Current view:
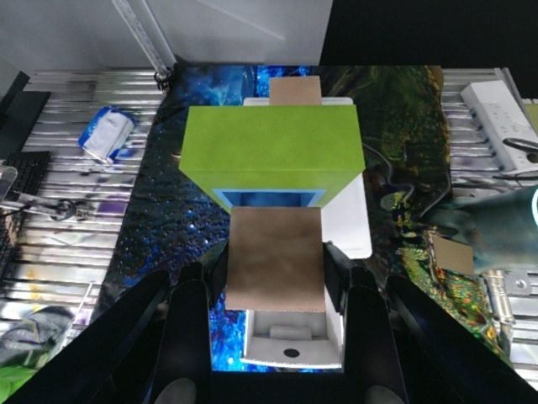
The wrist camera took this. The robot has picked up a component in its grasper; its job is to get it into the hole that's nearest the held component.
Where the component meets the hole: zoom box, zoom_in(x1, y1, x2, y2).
zoom_in(170, 160, 370, 360)
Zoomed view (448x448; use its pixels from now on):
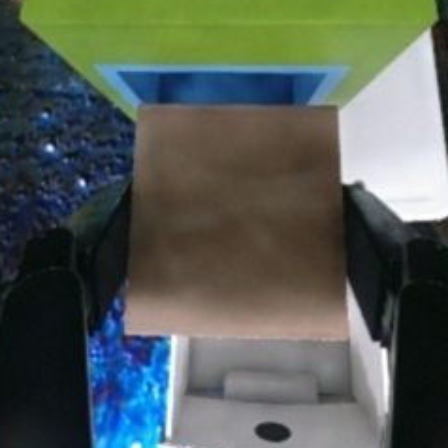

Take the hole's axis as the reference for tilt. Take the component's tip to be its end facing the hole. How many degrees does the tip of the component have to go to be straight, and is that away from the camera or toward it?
5°, away from the camera

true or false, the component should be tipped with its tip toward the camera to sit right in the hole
false

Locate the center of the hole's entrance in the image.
[223, 102]

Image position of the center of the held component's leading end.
[236, 119]

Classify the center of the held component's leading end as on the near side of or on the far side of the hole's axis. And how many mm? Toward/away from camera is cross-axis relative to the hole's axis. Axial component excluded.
Unclear from this view: probably between 1.0 mm to the far side and 12.0 mm to the far side. A closer look or another angle would help.

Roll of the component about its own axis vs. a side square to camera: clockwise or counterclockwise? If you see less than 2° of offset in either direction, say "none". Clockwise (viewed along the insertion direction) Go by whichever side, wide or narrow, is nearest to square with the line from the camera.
none

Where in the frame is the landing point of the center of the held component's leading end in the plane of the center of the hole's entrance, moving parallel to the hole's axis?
[236, 104]

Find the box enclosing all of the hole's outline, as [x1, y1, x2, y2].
[115, 71, 328, 121]

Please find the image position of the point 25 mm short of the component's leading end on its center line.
[235, 192]

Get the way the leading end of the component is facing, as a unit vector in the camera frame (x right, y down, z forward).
[0.01, -0.98, 0.21]
